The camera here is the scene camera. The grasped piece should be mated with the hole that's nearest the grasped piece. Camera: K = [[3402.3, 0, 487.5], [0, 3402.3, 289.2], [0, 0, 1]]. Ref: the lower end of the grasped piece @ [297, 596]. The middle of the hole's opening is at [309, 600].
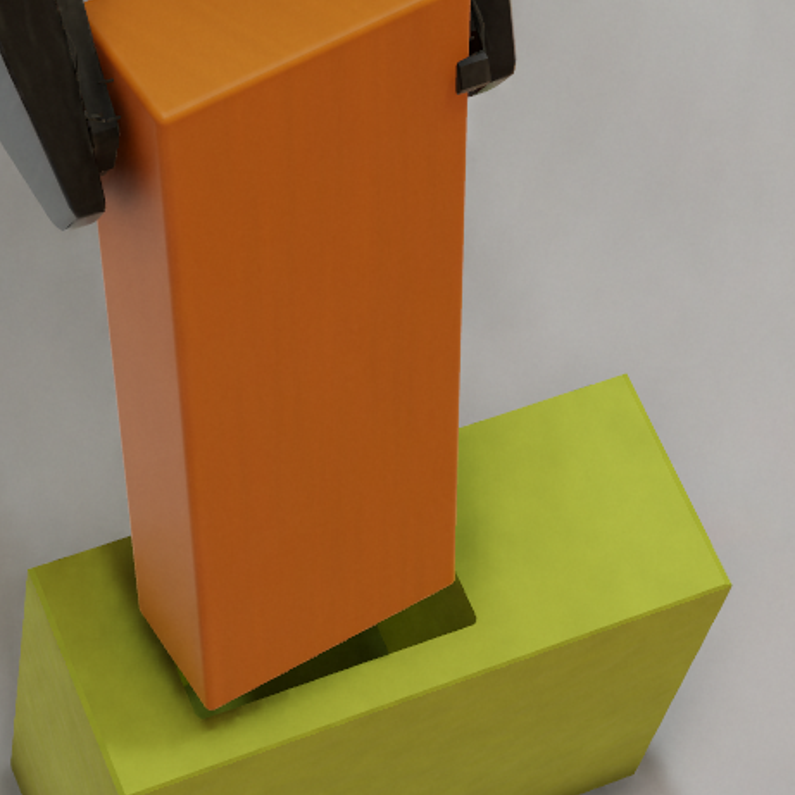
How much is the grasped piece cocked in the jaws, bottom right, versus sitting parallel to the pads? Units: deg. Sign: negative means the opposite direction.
0

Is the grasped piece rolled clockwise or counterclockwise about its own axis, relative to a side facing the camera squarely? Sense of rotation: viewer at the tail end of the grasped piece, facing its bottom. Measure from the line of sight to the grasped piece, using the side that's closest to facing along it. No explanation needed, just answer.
Counterclockwise

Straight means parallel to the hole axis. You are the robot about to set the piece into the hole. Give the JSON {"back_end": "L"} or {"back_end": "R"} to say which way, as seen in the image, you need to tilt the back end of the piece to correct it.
{"back_end": "R"}

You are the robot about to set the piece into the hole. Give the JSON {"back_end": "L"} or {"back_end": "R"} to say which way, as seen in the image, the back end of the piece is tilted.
{"back_end": "L"}

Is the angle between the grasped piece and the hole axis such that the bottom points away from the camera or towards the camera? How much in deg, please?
7 deg towards

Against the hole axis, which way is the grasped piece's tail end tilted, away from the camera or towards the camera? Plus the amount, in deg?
7 deg away

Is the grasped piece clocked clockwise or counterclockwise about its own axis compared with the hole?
Counterclockwise

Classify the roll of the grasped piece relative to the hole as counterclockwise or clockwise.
Counterclockwise

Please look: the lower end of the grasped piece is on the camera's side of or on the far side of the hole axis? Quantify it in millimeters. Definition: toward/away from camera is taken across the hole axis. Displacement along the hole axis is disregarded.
2.2 mm to the camera's side

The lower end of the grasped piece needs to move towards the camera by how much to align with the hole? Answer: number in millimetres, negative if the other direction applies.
-2.2

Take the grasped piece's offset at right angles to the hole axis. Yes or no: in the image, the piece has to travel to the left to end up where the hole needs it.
No

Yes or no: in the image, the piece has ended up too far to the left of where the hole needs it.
Yes

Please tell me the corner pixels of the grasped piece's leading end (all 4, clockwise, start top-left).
[137, 609], [382, 483], [457, 583], [209, 715]

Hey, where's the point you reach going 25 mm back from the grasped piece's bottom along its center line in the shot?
[292, 453]

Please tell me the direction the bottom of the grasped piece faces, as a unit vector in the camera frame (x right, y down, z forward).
[-0.02, 0.61, 0.79]

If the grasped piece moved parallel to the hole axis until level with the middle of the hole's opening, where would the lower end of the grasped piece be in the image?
[292, 616]

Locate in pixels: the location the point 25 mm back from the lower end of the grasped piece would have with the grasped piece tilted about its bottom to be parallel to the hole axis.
[325, 487]

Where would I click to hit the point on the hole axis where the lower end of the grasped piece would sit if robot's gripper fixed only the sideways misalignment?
[315, 580]
